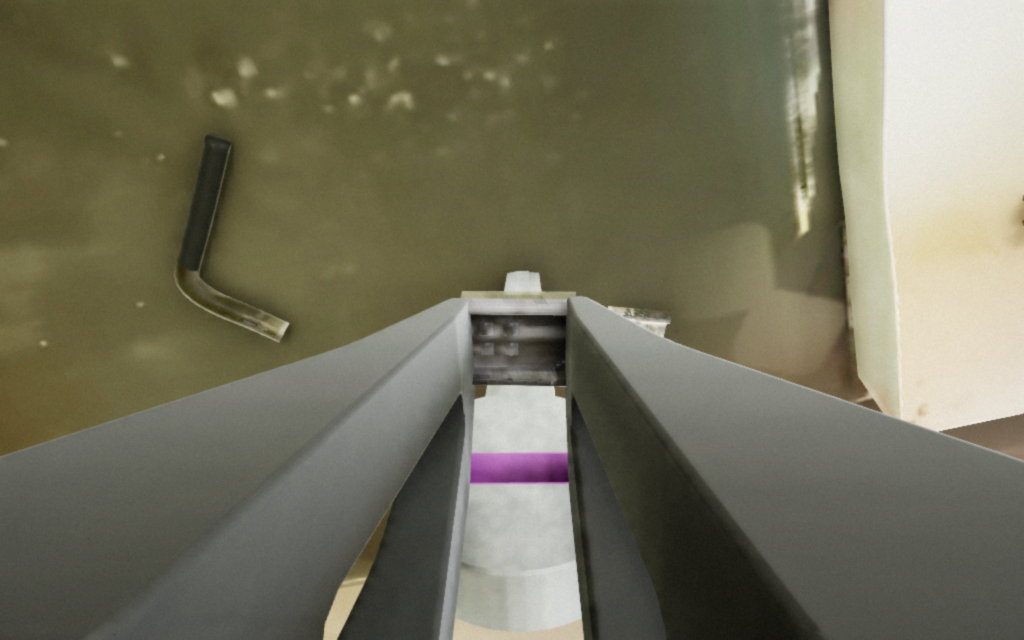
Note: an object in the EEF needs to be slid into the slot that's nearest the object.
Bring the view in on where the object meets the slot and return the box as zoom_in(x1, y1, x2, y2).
zoom_in(320, 200, 660, 540)
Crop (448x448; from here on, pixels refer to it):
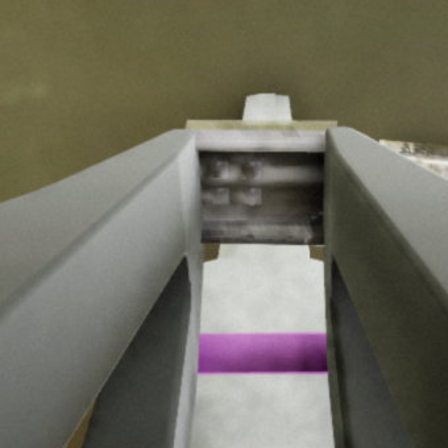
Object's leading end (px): (263, 238)
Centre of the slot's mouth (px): (261, 353)
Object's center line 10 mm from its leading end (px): (261, 157)
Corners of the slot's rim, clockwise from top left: (190, 335), (333, 334), (336, 372), (185, 372)
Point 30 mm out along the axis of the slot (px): (253, 135)
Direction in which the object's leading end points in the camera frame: [0.03, 0.86, 0.51]
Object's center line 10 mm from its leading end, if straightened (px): (261, 158)
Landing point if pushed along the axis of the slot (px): (267, 366)

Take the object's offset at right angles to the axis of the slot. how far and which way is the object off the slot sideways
0.7 mm right

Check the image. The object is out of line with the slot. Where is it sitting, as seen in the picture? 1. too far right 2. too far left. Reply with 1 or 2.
1

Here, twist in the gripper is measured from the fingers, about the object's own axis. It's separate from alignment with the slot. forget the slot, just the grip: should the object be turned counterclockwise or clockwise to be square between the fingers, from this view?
counterclockwise

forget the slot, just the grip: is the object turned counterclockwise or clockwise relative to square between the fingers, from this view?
clockwise

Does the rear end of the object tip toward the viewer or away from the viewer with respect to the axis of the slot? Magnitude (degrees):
1 degree away

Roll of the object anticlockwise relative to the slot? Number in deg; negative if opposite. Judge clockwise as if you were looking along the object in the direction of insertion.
-3

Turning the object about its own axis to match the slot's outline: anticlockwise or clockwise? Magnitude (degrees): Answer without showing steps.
3 degrees anticlockwise

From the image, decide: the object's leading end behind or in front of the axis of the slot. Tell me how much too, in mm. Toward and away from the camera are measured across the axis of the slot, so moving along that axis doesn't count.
2.3 mm in front

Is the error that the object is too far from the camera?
No
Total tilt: 1 degree
